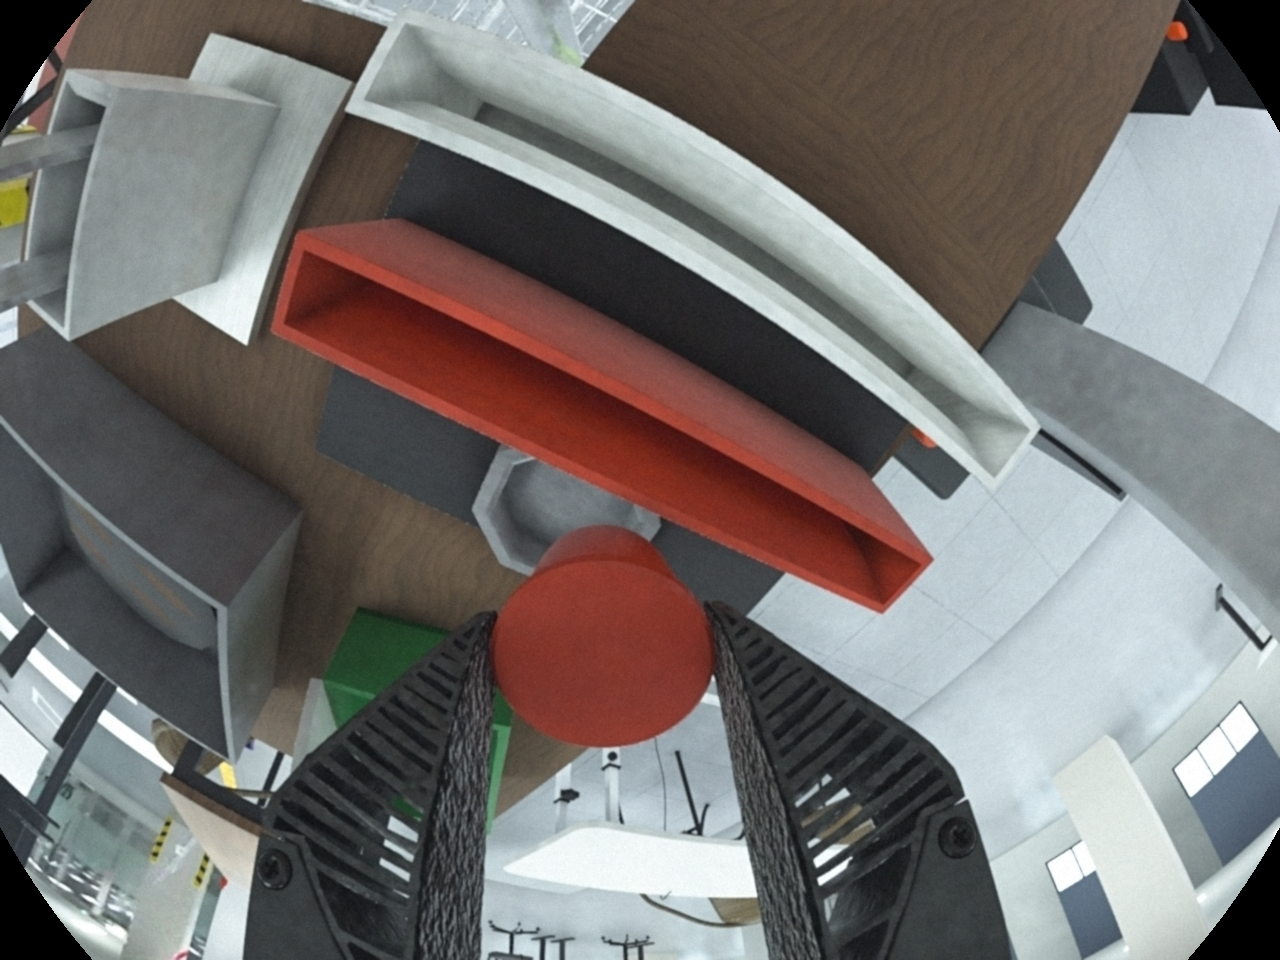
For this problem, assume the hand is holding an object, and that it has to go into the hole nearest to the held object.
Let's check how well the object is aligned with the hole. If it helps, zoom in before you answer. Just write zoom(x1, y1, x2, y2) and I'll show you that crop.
zoom(400, 340, 860, 800)
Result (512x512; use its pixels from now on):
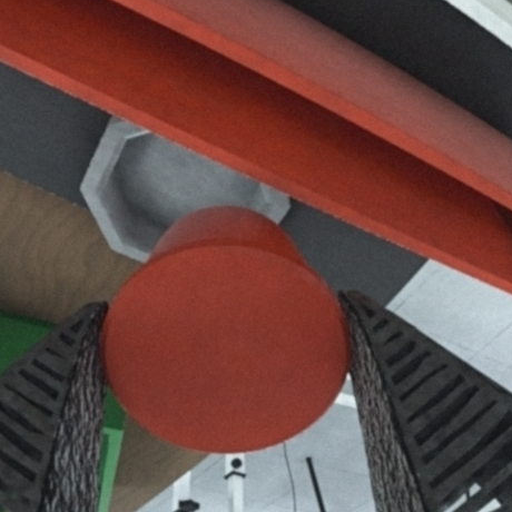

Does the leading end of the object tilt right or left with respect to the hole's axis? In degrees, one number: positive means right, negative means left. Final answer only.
1.0

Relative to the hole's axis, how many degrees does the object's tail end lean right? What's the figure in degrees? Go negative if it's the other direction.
-1.0

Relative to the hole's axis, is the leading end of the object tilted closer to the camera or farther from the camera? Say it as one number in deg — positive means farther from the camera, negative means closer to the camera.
18.1

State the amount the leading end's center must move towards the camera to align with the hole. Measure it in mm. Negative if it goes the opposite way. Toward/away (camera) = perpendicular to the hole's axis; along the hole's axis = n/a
-6.8
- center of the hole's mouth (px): [183, 198]
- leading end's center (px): [225, 277]
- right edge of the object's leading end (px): [301, 282]
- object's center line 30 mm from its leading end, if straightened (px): [224, 392]
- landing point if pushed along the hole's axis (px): [227, 181]
